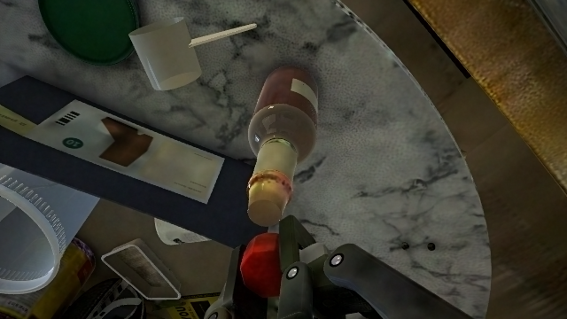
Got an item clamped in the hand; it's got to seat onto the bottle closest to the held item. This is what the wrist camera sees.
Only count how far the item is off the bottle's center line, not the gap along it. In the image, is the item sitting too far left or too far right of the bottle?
Right

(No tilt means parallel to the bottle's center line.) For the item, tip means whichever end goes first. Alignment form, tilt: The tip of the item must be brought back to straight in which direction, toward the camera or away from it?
The tip must be brought back 12° toward the camera.

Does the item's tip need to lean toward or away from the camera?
It needs to lean toward the camera.

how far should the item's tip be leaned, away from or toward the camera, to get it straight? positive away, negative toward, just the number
-12°

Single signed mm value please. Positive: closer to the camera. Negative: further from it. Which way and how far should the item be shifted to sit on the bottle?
1
